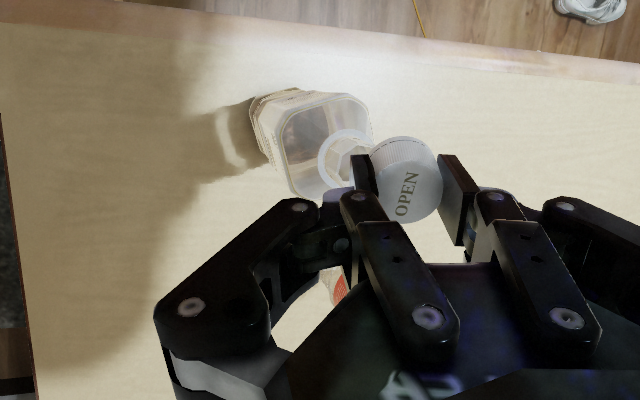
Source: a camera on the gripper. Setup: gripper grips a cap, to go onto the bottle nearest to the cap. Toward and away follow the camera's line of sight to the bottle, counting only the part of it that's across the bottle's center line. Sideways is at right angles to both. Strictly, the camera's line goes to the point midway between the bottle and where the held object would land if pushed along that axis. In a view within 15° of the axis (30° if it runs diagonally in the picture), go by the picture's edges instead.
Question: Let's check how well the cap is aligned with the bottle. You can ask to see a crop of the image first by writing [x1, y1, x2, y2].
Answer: [280, 60, 470, 250]
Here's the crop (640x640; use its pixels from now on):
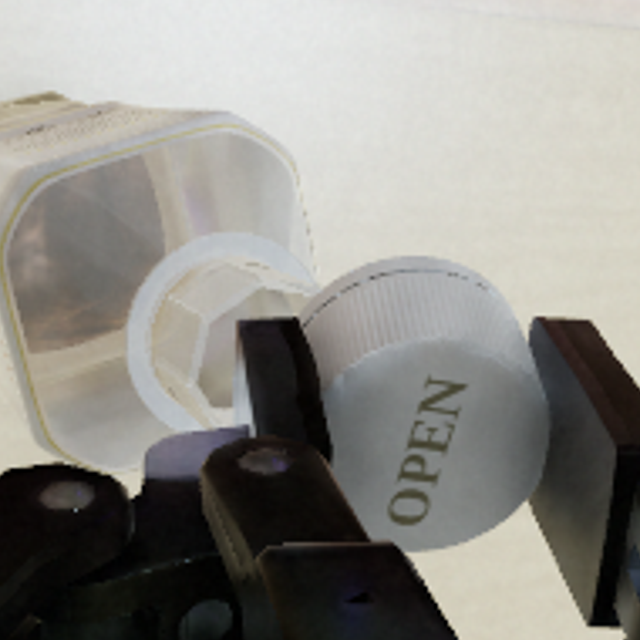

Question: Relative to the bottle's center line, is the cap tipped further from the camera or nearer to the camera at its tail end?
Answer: nearer

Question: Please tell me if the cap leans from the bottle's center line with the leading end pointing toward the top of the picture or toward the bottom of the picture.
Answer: up

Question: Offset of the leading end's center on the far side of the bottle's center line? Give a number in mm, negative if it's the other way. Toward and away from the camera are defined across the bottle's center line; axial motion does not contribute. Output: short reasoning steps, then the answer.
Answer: Leading end at (400, 366), bottle at (272, 365)
Gap along the axis ≈ 21.0 mm
Pushed straight on, it lands at (335, 336)
Its miss has a component of 41.4 px further from the camera
Scale that way ≈ 6.34 px/mm
Offset = 41.4 / 6.34 = 6.5 mm
Answer: 6.5

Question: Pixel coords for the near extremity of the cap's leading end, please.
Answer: (301, 308)

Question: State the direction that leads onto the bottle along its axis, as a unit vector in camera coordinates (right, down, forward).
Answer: [-0.26, -0.28, 0.92]
